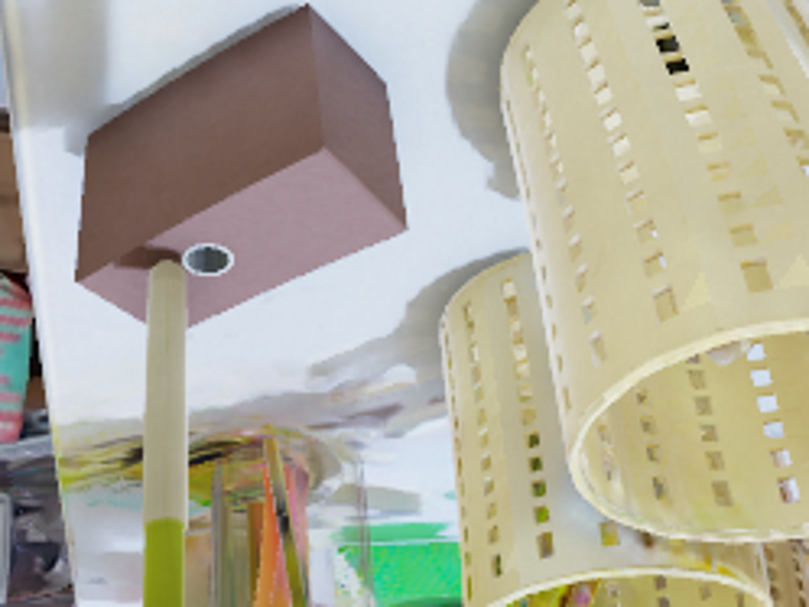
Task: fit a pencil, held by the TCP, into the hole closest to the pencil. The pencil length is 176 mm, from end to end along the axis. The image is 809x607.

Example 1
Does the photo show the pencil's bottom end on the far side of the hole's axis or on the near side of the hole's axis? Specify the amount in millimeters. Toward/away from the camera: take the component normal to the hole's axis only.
Near side, 0.4 mm
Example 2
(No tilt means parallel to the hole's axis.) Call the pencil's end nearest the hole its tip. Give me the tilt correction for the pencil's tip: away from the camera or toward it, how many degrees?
Toward the camera, 4°
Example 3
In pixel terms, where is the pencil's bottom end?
x=167, y=268
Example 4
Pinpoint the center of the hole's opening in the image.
x=208, y=260
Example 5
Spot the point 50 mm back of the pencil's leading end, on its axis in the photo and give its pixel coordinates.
x=165, y=466
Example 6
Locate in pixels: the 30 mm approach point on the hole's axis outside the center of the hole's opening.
x=208, y=375
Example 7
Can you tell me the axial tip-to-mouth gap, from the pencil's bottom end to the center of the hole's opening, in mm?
2.8 mm
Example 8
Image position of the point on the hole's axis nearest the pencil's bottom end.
x=208, y=270
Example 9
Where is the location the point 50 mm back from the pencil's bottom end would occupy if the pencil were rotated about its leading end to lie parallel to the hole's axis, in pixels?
x=163, y=476
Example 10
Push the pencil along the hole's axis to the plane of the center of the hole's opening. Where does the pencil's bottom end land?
x=167, y=258
